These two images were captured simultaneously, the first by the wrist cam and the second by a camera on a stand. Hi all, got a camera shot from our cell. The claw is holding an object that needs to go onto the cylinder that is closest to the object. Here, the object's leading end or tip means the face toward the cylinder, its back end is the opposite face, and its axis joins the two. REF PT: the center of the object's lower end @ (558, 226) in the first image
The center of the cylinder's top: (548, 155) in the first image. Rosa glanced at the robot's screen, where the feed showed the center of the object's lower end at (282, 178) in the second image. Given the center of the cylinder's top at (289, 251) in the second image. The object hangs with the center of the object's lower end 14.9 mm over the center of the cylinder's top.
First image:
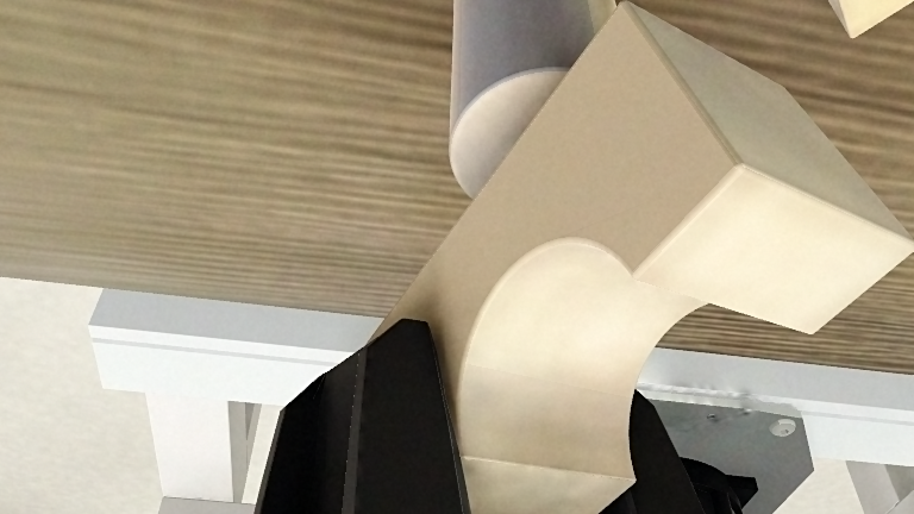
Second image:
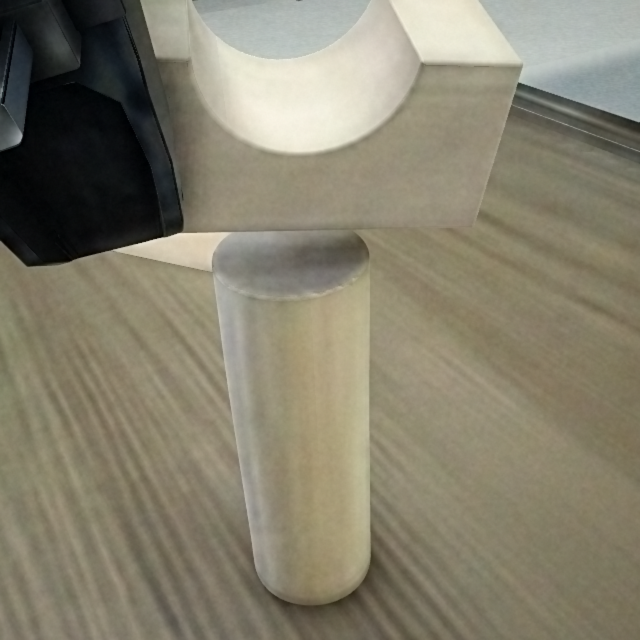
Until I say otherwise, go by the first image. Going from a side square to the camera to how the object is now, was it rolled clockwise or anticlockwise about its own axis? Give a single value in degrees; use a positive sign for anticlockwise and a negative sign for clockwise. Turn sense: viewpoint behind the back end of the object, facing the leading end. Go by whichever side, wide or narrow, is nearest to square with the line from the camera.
35.7
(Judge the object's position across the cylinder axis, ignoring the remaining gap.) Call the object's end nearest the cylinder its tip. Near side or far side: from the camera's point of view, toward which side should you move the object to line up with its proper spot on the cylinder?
Near side
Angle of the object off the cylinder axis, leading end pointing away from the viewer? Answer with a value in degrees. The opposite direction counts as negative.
-2.8
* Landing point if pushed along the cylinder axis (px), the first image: (550, 158)
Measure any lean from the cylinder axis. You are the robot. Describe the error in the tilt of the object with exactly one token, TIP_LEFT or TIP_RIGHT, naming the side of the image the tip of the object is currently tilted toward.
TIP_LEFT
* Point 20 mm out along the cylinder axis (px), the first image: (559, 249)
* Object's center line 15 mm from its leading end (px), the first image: (594, 306)
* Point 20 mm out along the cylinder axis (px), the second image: (281, 149)
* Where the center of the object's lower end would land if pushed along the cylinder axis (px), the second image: (288, 252)
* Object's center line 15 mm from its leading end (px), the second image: (288, 100)
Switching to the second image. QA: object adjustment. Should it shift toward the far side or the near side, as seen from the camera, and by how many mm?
Far side, 0.6 mm
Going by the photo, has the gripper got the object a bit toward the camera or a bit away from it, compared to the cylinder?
A bit toward the camera, 0.6 mm.
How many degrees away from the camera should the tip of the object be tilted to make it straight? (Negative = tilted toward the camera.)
-11.1°
